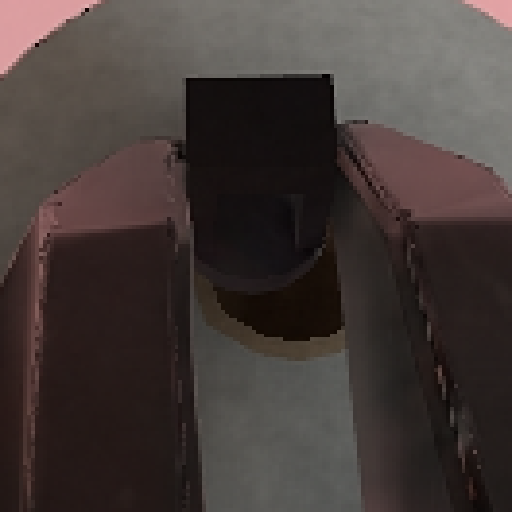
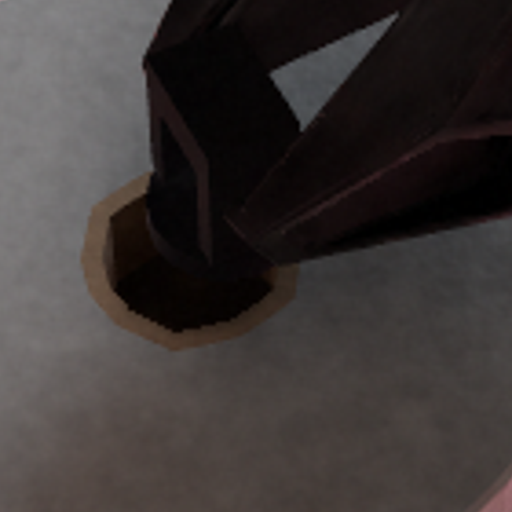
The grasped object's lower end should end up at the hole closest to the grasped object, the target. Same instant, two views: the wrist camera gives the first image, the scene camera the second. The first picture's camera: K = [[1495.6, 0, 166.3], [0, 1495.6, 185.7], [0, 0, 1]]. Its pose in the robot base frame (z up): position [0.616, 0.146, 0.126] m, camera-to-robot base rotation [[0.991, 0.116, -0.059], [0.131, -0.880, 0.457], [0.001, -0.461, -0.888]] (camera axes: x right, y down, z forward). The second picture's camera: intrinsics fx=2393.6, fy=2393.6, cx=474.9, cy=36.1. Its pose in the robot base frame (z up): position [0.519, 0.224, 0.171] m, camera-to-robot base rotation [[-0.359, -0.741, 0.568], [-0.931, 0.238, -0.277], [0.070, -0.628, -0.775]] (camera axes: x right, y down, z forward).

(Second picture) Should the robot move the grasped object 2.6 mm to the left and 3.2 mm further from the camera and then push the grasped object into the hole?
Yes. It's already straight, so go ahead.
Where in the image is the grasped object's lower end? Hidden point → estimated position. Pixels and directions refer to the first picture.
[250, 226]
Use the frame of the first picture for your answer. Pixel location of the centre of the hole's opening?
[293, 262]
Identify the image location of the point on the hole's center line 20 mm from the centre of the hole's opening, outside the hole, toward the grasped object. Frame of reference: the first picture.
[315, 143]
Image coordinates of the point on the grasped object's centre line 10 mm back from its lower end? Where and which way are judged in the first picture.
[256, 163]
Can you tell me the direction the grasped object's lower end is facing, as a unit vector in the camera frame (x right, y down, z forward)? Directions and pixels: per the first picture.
[0.01, 0.47, 0.88]
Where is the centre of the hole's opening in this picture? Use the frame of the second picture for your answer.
[191, 252]
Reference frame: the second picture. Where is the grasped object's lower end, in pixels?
[225, 219]
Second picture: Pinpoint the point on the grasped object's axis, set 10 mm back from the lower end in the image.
[223, 140]
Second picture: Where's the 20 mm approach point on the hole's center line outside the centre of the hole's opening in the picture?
[185, 96]
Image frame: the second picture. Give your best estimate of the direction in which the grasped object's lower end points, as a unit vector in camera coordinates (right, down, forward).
[-0.07, 0.62, 0.78]
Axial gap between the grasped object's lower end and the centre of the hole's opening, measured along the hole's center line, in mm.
9.0 mm
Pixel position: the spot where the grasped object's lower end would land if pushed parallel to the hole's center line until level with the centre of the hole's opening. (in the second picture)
[226, 286]
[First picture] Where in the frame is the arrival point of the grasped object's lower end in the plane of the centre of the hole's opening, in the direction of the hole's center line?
[244, 275]
